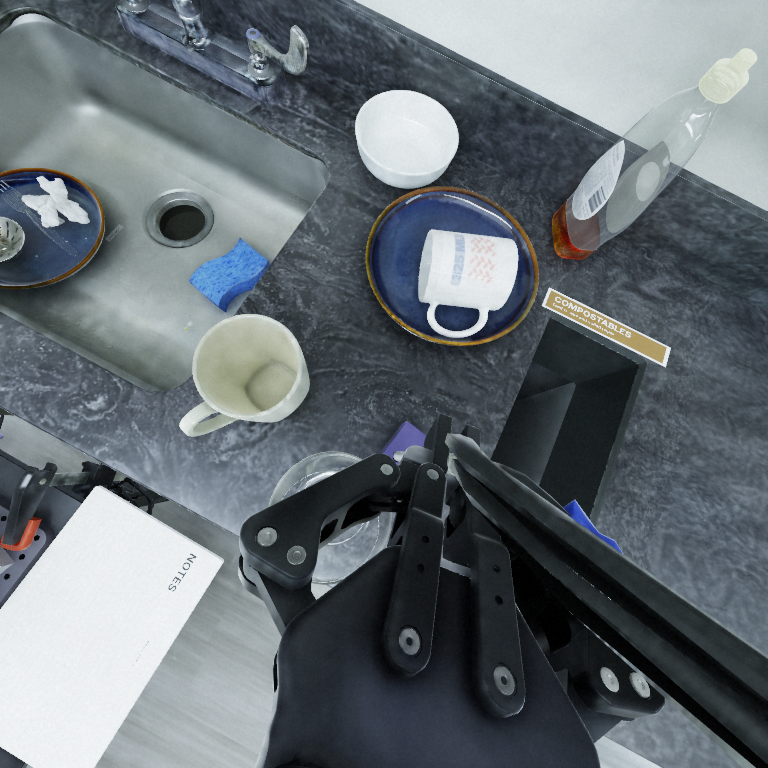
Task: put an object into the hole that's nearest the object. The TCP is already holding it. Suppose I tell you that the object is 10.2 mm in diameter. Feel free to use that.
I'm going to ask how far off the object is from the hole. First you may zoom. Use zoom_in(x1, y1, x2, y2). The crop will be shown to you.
zoom_in(350, 400, 450, 500)
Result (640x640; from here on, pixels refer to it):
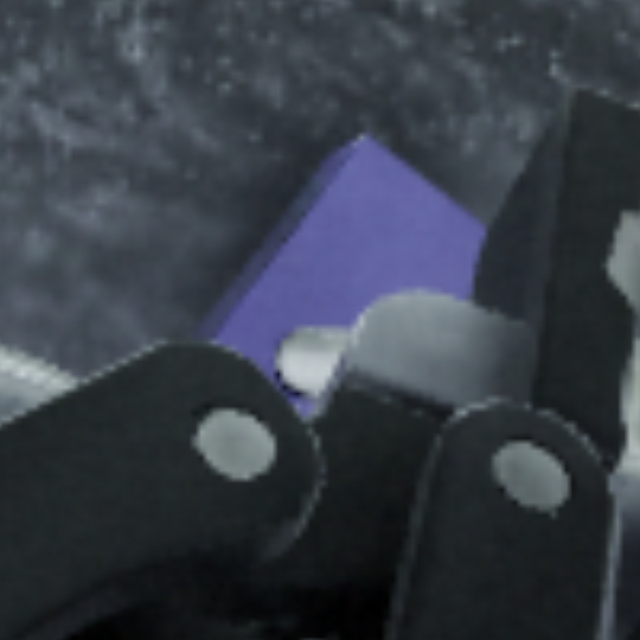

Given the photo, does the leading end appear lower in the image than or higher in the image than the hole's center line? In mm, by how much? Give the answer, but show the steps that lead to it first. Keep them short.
Leading end at (308, 360), hole at (310, 364)
Gap along the axis ≈ 0.4 mm
Pushed straight in, it lands at (308, 360)
Its miss has a component of 4.3 px up in the image
Scale that way ≈ 6.23 px/mm
Offset = 4.3 / 6.23 = 0.7 mm
Answer: higher, 0.7 mm

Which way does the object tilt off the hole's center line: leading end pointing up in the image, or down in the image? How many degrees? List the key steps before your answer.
Leading end at (308, 360)
50 mm back along its center line: (353, 366)
If it were straight, that would be at (359, 359)
The difference has a component of 6.8 px down in the image
At about 7.27 px/mm, that's 6.8 / 7.27 = 0.9 mm
Its tail end leans asin(0.9 / 50) = 1° that way, so its leading end points up in the image
Answer: up, 1°
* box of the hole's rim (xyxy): [274, 327, 346, 402]
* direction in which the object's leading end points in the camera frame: [-0.08, 0.20, 0.98]
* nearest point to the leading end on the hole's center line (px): (311, 364)
